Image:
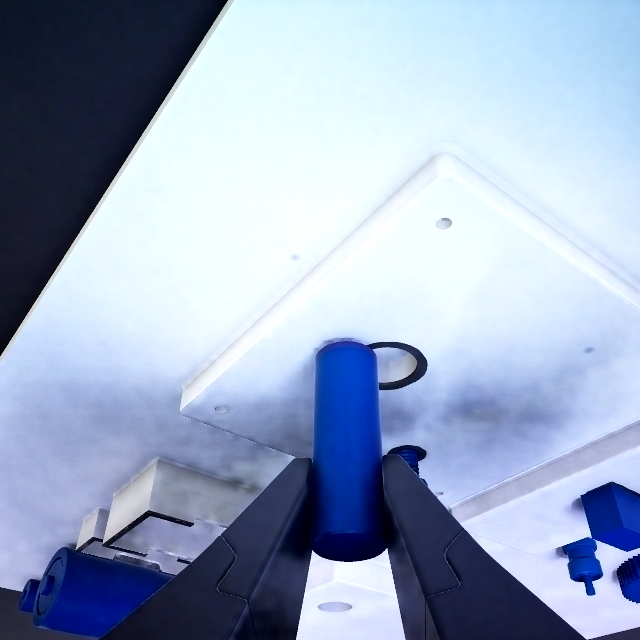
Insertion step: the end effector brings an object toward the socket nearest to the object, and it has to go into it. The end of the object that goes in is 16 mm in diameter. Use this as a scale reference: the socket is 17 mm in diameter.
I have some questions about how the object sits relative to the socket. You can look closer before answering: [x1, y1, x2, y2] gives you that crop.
[190, 280, 550, 640]
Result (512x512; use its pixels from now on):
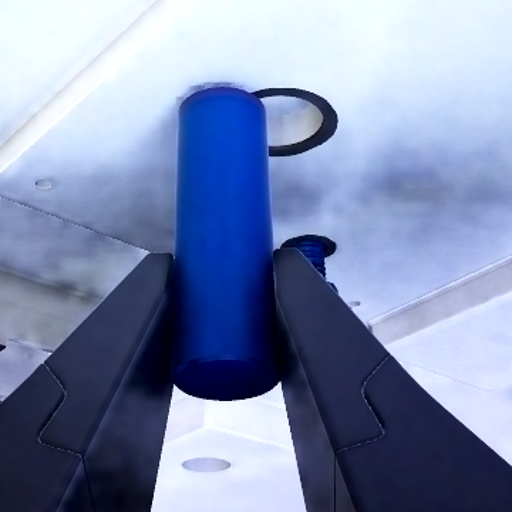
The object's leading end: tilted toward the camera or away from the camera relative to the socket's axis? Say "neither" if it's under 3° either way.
neither
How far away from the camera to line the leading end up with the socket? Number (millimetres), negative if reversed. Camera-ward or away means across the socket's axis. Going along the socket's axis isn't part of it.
7.4
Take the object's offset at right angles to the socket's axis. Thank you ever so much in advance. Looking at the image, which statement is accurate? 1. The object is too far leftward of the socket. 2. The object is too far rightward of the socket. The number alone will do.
1
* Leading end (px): (221,112)
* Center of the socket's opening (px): (277,123)
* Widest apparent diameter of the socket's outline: 91 px
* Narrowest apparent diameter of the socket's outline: 53 px
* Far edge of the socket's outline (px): (277,150)
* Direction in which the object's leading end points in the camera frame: [0.01, -0.75, 0.66]
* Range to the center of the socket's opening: 17.4 cm
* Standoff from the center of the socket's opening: 2.5 mm
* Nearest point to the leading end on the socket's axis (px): (278,134)
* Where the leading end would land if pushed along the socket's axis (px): (221,102)
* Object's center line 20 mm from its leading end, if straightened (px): (223,209)
